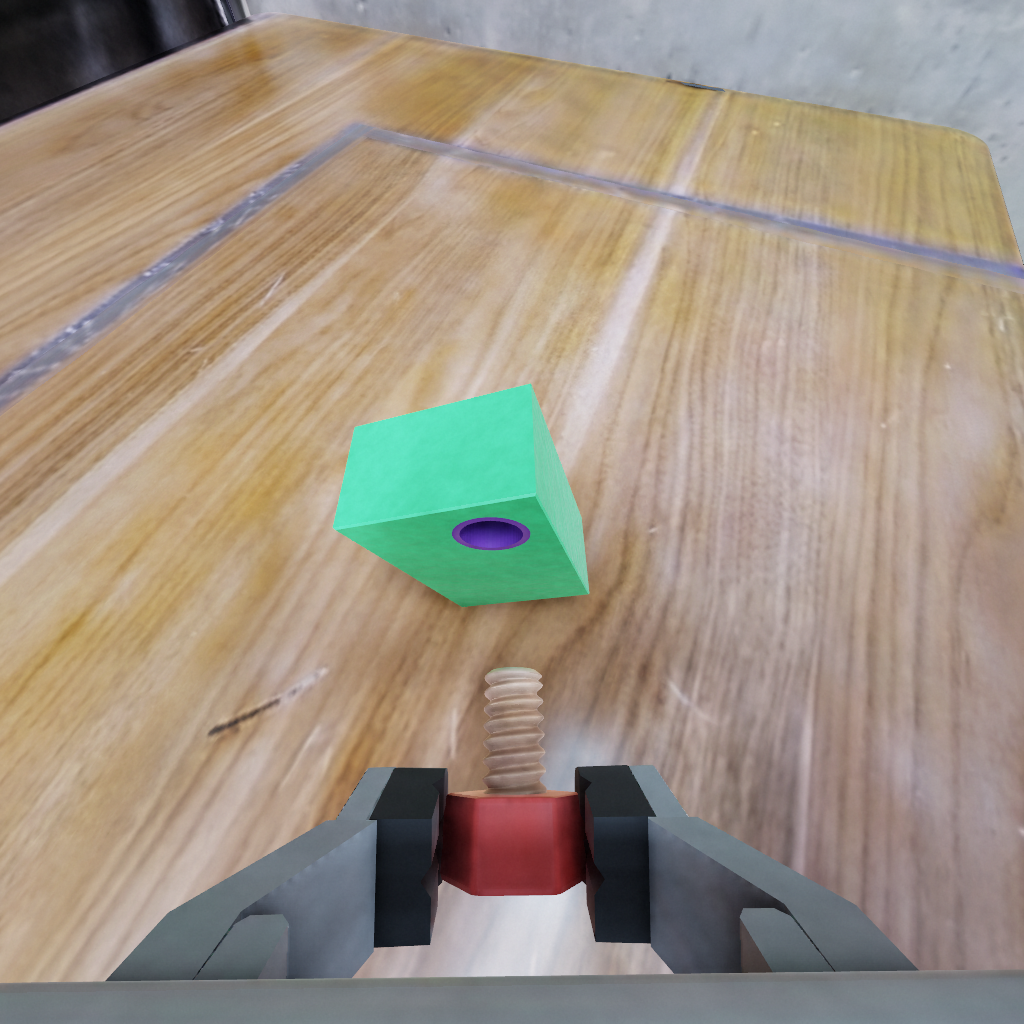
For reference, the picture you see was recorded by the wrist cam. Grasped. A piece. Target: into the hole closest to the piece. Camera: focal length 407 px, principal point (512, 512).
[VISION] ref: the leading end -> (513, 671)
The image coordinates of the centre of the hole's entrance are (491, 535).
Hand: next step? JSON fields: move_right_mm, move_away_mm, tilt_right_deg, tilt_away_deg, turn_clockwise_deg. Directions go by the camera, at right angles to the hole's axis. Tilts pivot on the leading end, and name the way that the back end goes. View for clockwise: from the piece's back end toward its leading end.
{"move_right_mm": -4.9, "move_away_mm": -7.8, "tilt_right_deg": 0, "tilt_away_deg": 4, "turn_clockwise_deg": 0}
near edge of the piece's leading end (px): (514, 665)
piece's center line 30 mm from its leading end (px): (514, 852)
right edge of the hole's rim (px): (523, 535)
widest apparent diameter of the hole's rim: 63 px
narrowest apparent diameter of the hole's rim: 27 px
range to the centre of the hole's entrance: 9.4 cm
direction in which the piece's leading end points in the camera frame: [0.00, -0.85, 0.53]
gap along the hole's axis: 29 mm
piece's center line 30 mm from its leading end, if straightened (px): (515, 849)
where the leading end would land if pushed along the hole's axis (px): (511, 548)
